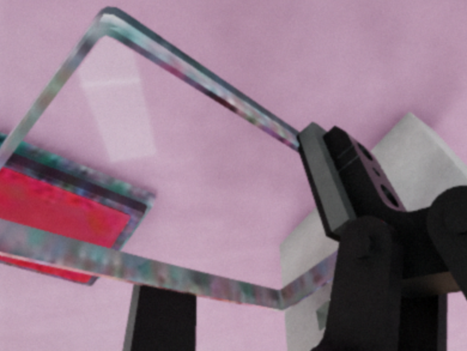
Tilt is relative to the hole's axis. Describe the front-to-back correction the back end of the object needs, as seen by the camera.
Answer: Leaning away from the camera

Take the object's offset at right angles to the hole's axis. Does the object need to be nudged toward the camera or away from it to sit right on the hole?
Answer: Toward it

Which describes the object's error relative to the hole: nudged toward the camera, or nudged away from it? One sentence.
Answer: It's nudged away from the camera.
